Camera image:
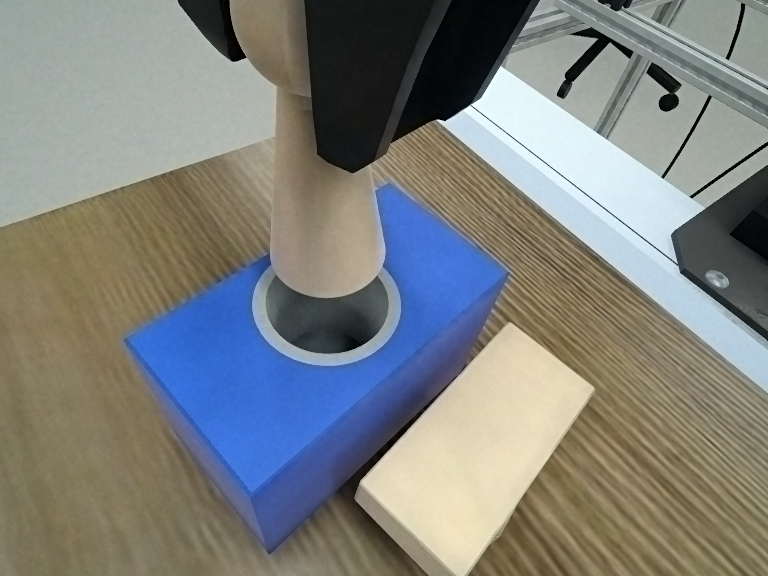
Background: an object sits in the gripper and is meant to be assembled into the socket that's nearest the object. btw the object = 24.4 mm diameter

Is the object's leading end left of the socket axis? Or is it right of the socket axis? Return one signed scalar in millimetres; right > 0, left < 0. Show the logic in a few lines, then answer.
Lower end at (328, 251), socket at (328, 300)
Gap along the axis ≈ 17.4 mm
Pushed straight in, it lands at (326, 299)
Its miss has a component of 1.8 px left
Scale that way ≈ 4.18 px/mm
Offset = 1.8 / 4.18 = 0.4 mm
So: -0.4
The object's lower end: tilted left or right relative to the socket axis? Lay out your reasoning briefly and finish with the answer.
Lower end at (328, 251)
20 mm back along its center line: (323, 182)
If it were straight, that would be at (331, 179)
The difference has a component of 8.0 px left
At about 5.55 px/mm, that's 8.0 / 5.55 = 1.4 mm
Its tail end leans asin(1.4 / 20) = 4° that way, so its lower end points right
So: right
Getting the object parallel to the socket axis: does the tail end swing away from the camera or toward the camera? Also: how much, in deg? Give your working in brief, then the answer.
If it were straight, the object would be seen about 41° from end-on
It's seen about 39° from end-on
Its tail end leans 41 - 39 = 2° toward the camera, so its lower end points away from the camera
So: away, 2°
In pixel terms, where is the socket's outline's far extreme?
(330, 254)
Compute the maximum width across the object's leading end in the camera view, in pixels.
115 px
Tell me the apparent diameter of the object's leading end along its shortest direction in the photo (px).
89 px
